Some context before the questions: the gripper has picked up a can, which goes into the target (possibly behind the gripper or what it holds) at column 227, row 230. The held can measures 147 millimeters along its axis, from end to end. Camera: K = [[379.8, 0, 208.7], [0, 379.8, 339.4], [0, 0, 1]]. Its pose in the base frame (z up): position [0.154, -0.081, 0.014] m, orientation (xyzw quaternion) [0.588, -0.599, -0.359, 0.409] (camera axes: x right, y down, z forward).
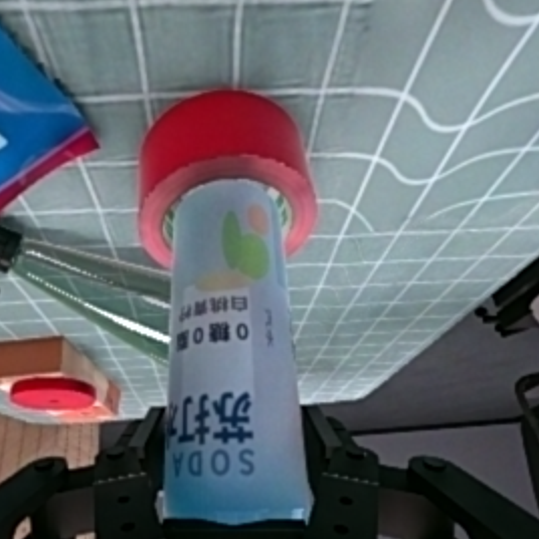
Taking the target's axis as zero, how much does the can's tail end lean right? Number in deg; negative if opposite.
-4
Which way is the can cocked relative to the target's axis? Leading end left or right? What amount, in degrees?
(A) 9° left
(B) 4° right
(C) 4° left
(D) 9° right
B
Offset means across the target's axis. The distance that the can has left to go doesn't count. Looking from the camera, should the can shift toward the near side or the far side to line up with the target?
Far side
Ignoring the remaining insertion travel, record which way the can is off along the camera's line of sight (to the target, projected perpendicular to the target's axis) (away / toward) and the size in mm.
Toward, 28.6 mm
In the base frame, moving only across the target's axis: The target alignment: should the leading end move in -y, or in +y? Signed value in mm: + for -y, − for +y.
3.5
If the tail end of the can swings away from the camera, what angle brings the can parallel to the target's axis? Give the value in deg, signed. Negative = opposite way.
-1
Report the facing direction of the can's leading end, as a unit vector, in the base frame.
[0.03, -0.06, -1.00]
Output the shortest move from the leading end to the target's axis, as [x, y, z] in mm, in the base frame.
[-28.4, -3.5, 0.0]
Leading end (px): [226, 211]
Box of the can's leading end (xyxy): [181, 177, 271, 240]
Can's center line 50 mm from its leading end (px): [229, 301]
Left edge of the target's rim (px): [164, 238]
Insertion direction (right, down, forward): [-0.07, -0.91, 0.41]
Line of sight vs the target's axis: 50°
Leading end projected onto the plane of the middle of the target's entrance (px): [224, 192]
